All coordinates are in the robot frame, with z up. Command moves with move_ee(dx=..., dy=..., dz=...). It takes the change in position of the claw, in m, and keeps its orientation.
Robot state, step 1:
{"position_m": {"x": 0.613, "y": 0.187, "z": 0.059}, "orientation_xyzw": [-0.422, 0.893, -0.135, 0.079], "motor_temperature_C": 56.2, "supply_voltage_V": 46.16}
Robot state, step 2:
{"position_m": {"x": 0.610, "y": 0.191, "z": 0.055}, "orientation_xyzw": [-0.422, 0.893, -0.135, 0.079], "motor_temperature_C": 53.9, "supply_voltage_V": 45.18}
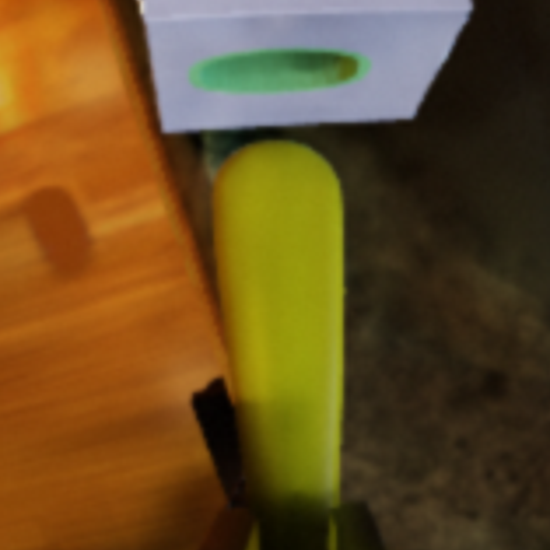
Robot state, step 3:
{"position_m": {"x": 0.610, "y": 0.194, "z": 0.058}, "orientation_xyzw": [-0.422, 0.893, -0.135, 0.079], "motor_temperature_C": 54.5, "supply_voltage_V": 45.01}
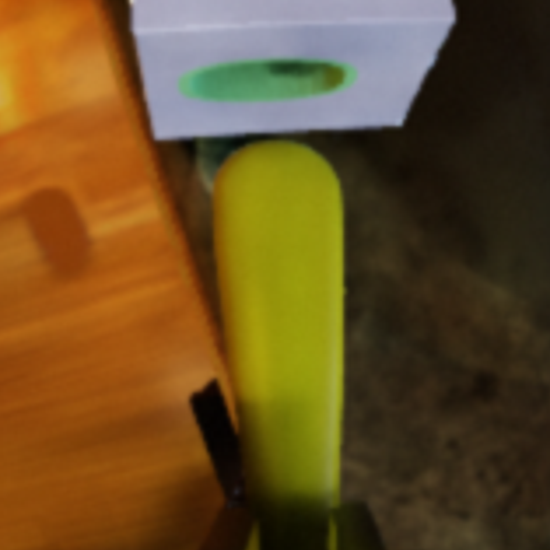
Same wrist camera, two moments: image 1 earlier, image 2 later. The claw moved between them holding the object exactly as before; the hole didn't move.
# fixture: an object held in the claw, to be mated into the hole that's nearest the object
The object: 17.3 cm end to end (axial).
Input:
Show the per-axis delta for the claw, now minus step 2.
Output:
{"x": 0.000, "y": 0.003, "z": 0.003}

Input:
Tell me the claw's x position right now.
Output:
0.610

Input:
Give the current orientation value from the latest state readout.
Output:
[-0.422, 0.893, -0.135, 0.079]
